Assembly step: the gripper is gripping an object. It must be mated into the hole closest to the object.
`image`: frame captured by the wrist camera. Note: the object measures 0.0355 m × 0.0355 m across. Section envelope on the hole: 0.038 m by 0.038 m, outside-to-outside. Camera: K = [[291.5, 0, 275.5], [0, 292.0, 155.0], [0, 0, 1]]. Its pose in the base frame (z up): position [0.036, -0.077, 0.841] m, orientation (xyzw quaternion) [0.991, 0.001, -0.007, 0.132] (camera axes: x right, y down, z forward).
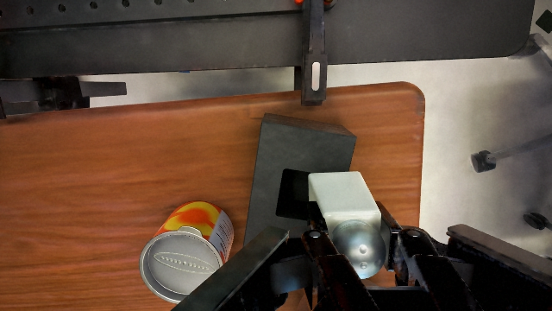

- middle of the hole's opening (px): [304, 196]
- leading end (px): [334, 196]
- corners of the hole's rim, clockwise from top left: [283, 168], [335, 176], [324, 223], [274, 215]
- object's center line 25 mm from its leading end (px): [340, 211]
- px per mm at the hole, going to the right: 1.4
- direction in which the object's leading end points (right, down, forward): [0.03, -0.25, 0.97]
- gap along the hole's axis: 9 mm
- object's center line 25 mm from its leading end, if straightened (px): [341, 212]
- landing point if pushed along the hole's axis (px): [331, 191]
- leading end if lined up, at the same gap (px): [305, 201]
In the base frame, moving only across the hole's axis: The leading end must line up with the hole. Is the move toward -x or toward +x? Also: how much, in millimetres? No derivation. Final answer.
20 mm -x
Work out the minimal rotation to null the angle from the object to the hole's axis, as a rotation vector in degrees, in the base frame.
[1, 1, 0]
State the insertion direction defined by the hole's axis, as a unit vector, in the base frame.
[0.00, 0.00, -1.00]
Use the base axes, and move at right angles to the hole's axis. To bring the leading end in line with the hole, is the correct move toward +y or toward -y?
-y
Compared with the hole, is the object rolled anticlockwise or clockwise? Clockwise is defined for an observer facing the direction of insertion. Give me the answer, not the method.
anticlockwise
